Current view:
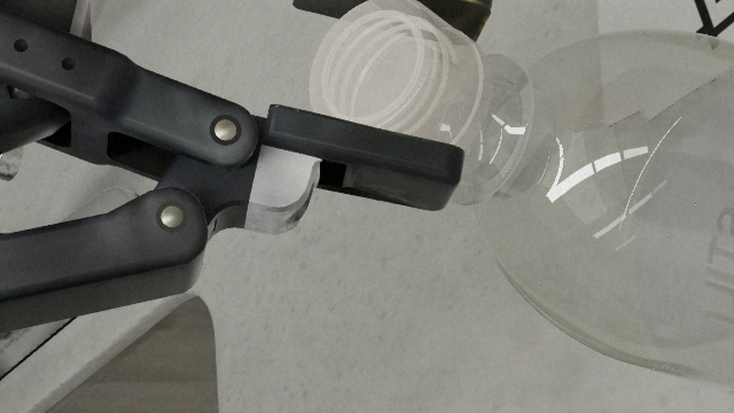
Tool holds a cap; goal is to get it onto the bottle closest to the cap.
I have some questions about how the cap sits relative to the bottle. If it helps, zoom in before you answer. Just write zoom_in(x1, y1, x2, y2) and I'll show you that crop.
zoom_in(340, 0, 600, 260)
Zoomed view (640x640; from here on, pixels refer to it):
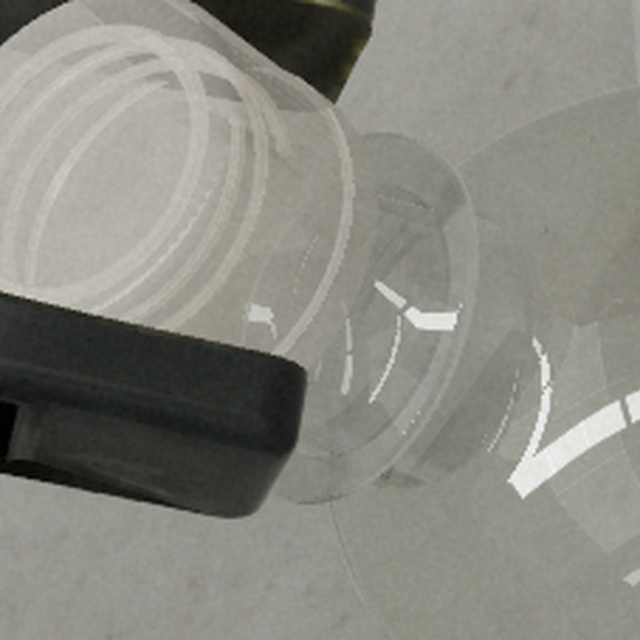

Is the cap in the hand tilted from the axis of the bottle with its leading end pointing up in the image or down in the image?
down

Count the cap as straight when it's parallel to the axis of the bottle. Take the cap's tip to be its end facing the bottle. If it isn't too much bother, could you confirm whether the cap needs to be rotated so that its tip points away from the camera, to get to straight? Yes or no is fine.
No

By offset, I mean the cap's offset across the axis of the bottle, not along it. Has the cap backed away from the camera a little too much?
Yes

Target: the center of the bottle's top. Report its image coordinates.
[322, 309]

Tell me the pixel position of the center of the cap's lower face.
[211, 255]

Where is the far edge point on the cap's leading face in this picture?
[81, 198]

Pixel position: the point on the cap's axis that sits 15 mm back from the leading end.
[105, 181]

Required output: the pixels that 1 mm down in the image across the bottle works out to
12.4

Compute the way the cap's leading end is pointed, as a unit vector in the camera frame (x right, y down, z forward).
[0.57, 0.34, 0.75]

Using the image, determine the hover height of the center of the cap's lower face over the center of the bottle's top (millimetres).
11 mm

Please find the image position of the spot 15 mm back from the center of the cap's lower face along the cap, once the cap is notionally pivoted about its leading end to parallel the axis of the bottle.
[63, 199]

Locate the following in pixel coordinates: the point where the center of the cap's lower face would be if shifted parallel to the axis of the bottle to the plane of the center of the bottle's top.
[317, 295]
